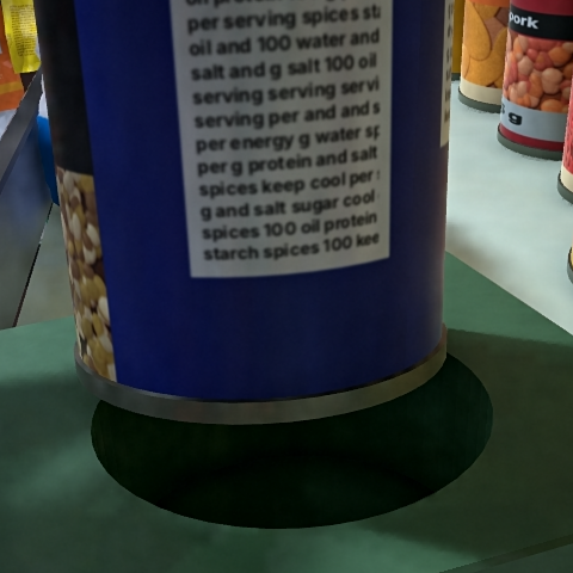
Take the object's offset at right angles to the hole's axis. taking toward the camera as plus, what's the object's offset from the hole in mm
-7.9 mm
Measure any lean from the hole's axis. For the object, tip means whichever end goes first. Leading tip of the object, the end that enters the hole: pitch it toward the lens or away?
Away
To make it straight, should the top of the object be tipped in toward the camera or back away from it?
It should be tipped 8 degrees in toward the camera.
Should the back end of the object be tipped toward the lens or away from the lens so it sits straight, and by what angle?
Toward the lens, 8°
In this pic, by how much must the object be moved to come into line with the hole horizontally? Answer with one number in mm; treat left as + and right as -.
-3.7 mm
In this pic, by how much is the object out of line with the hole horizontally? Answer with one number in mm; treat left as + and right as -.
+3.7 mm
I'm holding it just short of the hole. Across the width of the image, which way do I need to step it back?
To the right.
